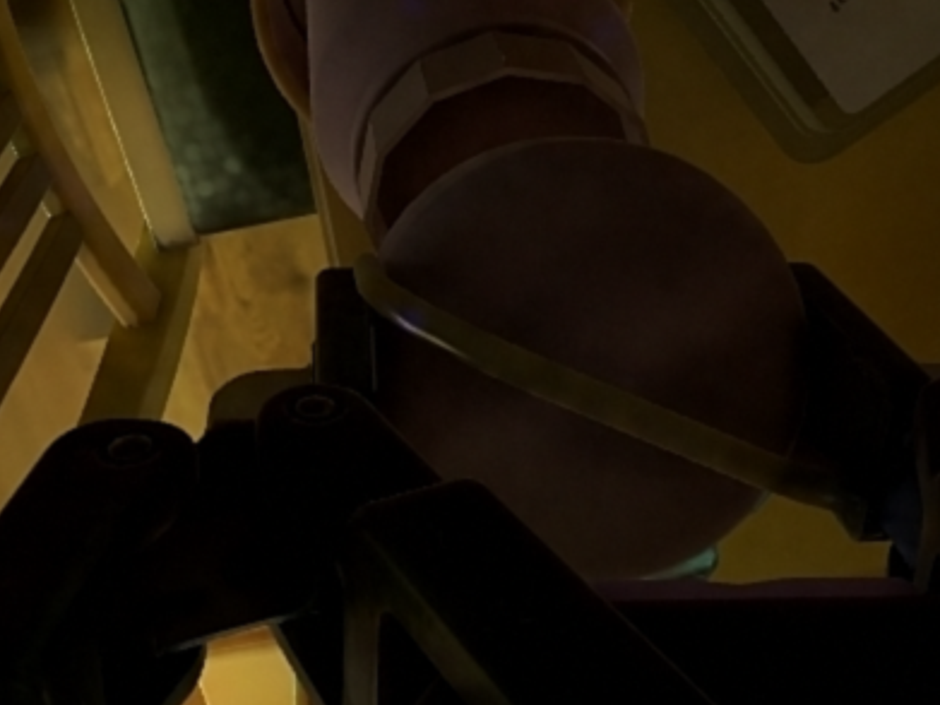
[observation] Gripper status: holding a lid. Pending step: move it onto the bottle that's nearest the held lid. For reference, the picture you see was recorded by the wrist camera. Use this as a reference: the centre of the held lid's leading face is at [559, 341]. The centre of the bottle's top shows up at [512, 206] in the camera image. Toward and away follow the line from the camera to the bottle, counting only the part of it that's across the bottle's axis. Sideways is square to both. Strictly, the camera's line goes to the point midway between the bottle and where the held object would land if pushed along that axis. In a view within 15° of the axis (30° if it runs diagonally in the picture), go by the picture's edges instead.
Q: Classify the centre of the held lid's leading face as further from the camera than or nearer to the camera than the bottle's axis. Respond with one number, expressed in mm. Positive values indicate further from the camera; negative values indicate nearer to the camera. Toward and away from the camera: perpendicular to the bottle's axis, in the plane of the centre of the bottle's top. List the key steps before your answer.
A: Leading end at [559, 341], bottle at [512, 206]
Gap along the axis ≈ 41.1 mm
Pushed straight on, it lands at [510, 204]
Its miss has a component of 2.6 px nearer to the camera
Scale that way ≈ 4.84 px/mm
Offset = 2.6 / 4.84 = 0.5 mm
Answer: -0.5
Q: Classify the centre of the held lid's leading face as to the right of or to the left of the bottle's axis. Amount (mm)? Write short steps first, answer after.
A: Leading end at [559, 341], bottle at [512, 206]
Gap along the axis ≈ 41.1 mm
Pushed straight on, it lands at [510, 204]
Its miss has a component of 1.9 px to the left
Scale that way ≈ 5.68 px/mm
Offset = 1.9 / 5.68 = 0.3 mm
Answer: 0.3 mm left
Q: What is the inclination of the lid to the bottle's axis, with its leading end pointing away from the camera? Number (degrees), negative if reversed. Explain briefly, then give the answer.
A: Leading end at [559, 341]
30 mm back along its center line: [614, 391]
If it were straight, that would be at [613, 487]
The difference has a component of 75.0 px nearer to the camera
At about 6.29 px/mm, that's 75.0 / 6.29 = 11.9 mm
Its tail end leans asin(11.9 / 30) = 23° that way, so its leading end points further from the camera
Answer: 23
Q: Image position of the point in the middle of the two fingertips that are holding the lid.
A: [553, 312]
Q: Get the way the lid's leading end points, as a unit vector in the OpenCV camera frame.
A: [-0.03, -0.06, 1.00]
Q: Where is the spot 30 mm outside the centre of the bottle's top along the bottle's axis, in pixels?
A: [547, 300]
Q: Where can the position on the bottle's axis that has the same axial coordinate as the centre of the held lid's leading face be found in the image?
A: [563, 343]
